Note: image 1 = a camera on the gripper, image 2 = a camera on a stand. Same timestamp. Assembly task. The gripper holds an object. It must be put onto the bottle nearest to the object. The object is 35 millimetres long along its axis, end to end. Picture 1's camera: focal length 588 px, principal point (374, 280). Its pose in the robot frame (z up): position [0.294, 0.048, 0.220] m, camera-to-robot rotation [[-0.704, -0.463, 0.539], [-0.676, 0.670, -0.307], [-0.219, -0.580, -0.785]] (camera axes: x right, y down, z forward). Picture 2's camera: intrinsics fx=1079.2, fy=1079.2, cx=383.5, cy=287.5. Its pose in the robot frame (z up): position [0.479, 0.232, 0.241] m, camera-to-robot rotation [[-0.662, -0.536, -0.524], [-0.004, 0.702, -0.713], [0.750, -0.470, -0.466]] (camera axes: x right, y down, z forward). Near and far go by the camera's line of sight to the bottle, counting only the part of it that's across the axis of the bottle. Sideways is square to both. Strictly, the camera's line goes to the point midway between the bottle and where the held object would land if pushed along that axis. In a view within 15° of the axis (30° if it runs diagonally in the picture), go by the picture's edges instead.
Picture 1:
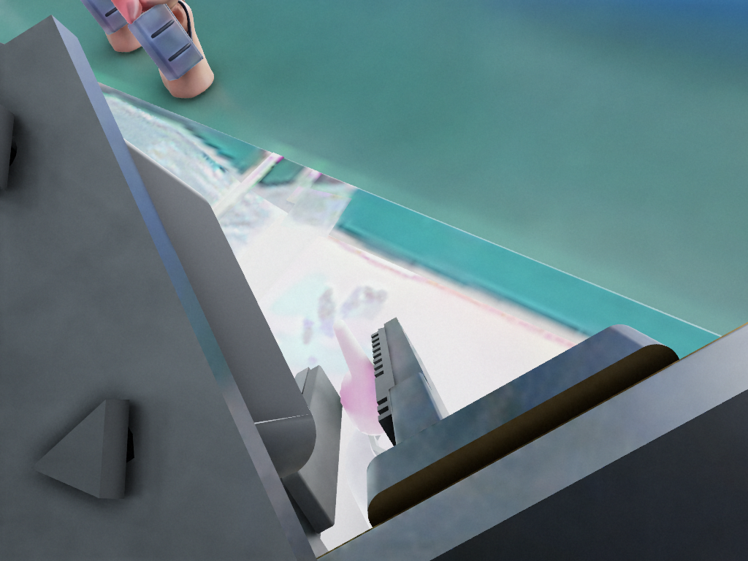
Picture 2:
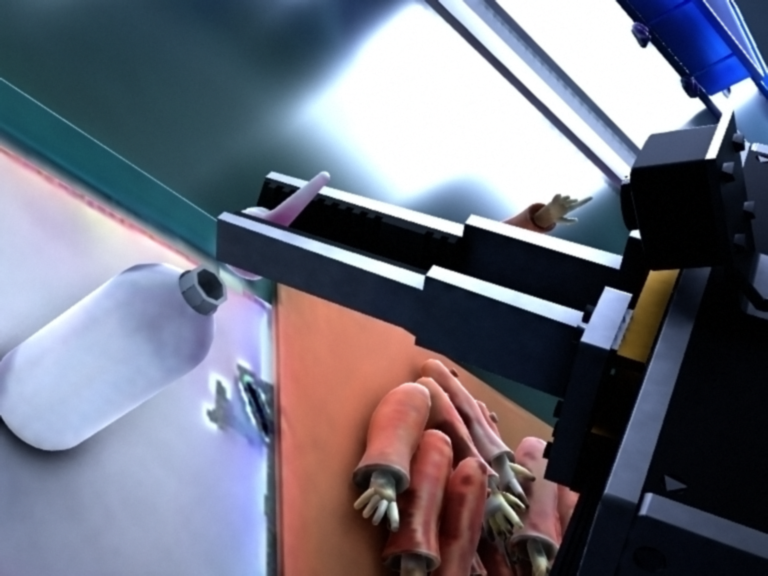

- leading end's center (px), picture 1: (380, 406)
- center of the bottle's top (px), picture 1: (390, 433)
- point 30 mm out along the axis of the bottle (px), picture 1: (364, 384)
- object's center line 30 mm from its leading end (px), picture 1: (343, 337)
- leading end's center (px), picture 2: (241, 255)
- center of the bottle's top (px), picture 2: (210, 284)
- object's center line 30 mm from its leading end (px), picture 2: (312, 187)
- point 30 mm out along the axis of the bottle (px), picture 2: (289, 229)
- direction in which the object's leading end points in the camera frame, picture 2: [-0.67, 0.55, 0.50]
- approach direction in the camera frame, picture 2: [-0.75, 0.47, 0.47]
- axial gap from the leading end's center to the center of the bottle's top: 13.2 mm
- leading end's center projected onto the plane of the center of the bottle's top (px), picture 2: (207, 278)
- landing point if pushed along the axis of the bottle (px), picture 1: (390, 426)
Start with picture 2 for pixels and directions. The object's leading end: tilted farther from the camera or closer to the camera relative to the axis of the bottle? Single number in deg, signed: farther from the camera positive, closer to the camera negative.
2
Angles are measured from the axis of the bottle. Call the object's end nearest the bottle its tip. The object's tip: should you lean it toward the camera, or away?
toward
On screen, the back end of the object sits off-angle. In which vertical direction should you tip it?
Down
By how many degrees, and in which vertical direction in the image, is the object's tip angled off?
7° down
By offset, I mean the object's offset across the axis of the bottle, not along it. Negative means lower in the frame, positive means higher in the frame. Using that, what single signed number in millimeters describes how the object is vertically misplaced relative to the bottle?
+1.7 mm
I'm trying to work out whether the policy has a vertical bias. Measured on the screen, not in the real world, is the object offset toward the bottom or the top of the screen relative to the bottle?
Top
